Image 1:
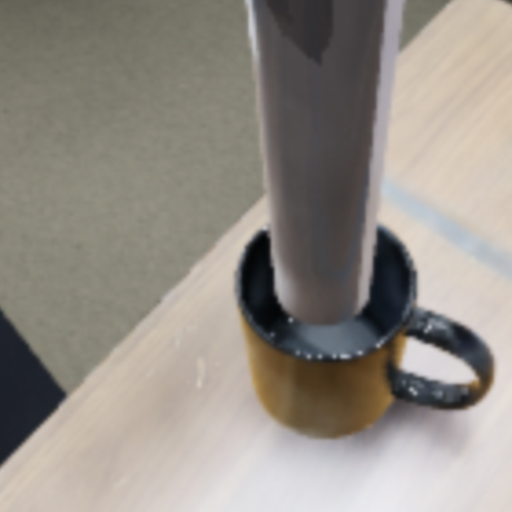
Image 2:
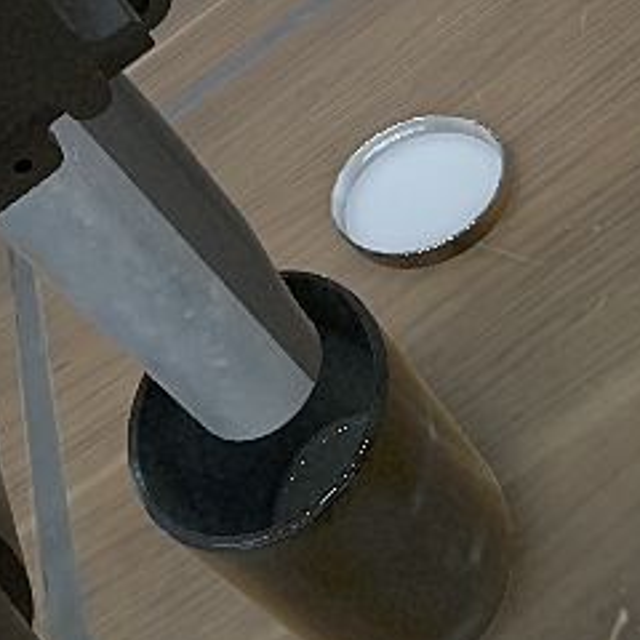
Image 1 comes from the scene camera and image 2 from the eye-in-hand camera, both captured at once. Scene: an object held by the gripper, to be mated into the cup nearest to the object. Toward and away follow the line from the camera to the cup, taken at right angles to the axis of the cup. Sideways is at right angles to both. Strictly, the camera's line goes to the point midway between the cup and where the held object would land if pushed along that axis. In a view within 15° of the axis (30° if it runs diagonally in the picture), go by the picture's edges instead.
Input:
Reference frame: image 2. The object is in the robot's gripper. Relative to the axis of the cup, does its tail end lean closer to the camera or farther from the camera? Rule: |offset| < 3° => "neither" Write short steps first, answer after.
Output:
If it were straight, the object would be seen about 43° from end-on
It's seen about 43° from end-on
Its tail end leans 43 - 43 = 0°
=> neither
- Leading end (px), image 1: (322, 287)
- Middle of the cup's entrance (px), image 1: (327, 279)
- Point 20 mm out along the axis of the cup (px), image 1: (327, 255)
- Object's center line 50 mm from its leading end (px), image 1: (323, 221)
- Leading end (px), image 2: (256, 370)
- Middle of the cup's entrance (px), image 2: (246, 392)
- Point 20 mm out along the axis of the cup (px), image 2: (212, 357)
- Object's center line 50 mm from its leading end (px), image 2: (168, 277)
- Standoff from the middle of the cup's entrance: 2.8 mm
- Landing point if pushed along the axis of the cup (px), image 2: (260, 375)
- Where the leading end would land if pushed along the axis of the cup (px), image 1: (322, 290)

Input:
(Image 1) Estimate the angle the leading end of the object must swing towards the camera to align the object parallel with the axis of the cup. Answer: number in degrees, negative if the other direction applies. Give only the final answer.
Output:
0
